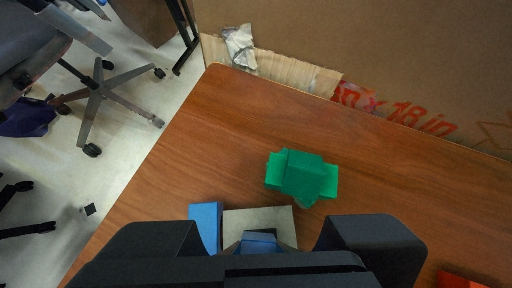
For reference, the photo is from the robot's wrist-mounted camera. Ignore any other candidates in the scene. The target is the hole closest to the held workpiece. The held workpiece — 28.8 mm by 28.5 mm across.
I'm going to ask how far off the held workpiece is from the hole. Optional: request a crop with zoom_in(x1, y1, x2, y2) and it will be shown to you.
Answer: zoom_in(200, 188, 300, 288)
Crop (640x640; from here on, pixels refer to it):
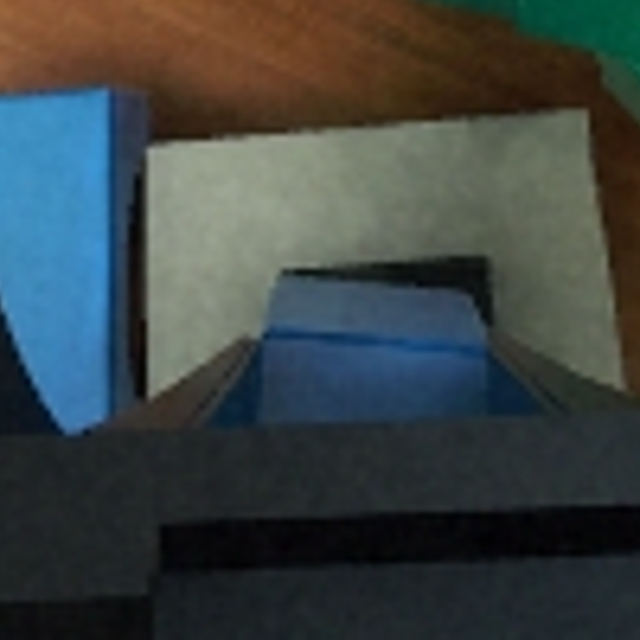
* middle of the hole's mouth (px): (392, 387)
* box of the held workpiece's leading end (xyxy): [254, 273, 472, 517]
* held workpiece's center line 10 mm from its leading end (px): (366, 416)
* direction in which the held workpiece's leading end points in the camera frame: [-0.01, 0.27, 0.96]
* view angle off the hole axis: 11 degrees
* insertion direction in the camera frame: [0.02, 0.35, 0.94]
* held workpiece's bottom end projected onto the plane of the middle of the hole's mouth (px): (365, 387)

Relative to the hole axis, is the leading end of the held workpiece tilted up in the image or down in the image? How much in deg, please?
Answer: up, 5 degrees

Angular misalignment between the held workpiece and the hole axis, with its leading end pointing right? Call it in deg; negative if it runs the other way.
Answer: -2

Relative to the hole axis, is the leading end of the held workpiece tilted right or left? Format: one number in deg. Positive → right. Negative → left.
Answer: -2

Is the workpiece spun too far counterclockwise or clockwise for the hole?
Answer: Clockwise

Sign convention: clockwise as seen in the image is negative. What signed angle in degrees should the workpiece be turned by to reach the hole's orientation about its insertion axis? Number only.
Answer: 9

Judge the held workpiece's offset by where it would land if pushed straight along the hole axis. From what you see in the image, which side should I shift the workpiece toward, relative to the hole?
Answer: The right

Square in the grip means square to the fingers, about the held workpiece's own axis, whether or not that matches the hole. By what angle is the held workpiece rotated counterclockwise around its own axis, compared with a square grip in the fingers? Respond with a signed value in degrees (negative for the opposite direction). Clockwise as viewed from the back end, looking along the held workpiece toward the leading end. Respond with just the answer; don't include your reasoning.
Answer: -6
